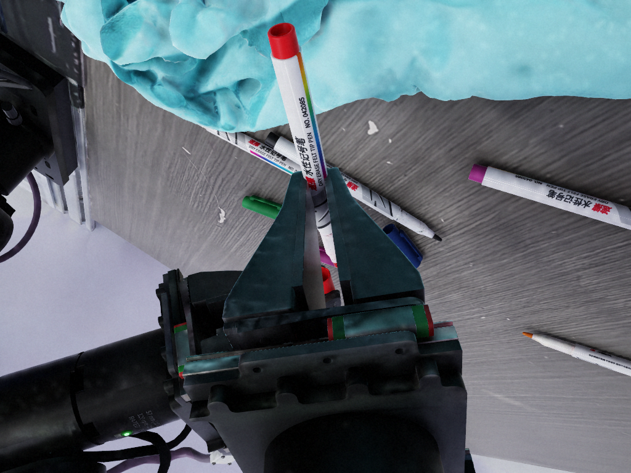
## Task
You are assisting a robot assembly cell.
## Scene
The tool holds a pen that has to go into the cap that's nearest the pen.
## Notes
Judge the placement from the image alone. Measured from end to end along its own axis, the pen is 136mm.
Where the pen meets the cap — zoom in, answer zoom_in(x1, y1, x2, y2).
zoom_in(280, 210, 380, 310)
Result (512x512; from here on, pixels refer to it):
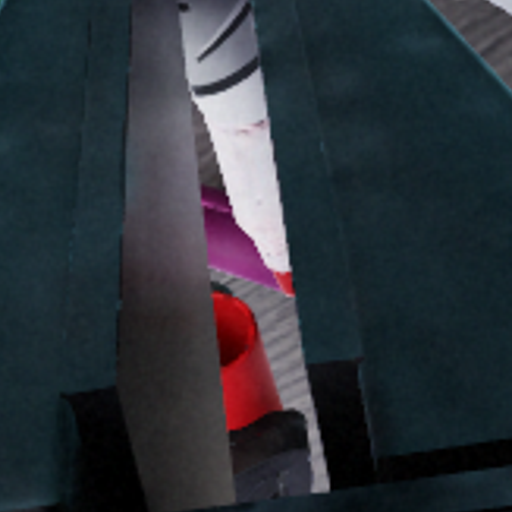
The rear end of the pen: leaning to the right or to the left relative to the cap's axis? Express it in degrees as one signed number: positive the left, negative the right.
0
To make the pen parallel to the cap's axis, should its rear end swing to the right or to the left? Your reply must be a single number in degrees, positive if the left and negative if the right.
0
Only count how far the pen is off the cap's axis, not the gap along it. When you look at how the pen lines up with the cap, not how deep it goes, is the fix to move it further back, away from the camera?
No
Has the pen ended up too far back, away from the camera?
Yes
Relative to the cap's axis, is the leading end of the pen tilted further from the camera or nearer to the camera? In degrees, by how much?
0 deg
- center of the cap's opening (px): x=207, y=332
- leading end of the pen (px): x=293, y=292
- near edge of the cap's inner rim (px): x=216, y=368
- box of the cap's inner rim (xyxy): [165, 296, 249, 369]
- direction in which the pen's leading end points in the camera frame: [0.16, 0.59, 0.79]
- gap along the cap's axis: 0.13 cm
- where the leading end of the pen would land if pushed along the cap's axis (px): x=295, y=298
